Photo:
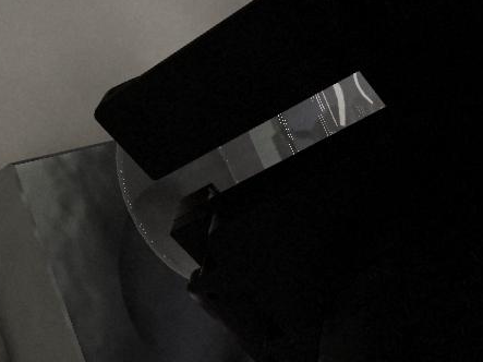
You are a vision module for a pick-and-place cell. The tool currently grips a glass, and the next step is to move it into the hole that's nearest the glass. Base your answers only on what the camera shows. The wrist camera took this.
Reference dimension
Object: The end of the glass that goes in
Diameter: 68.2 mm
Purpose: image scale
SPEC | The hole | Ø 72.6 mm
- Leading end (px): (187, 188)
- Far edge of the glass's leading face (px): (234, 174)
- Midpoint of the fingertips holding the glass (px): (328, 94)
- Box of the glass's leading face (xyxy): [114, 102, 248, 285]
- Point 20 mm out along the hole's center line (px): (245, 261)
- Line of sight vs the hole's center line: 45.7°
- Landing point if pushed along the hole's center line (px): (177, 193)

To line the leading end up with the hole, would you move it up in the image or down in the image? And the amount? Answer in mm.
29.8 mm down

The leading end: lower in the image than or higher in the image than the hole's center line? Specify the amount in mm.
29.8 mm higher

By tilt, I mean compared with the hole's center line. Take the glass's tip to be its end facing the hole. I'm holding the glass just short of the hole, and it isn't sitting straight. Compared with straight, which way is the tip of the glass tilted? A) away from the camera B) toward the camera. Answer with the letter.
B

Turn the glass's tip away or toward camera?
away

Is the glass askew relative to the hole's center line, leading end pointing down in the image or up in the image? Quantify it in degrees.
1.4° down

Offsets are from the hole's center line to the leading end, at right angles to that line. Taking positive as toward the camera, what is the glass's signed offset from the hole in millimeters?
-3.6 mm
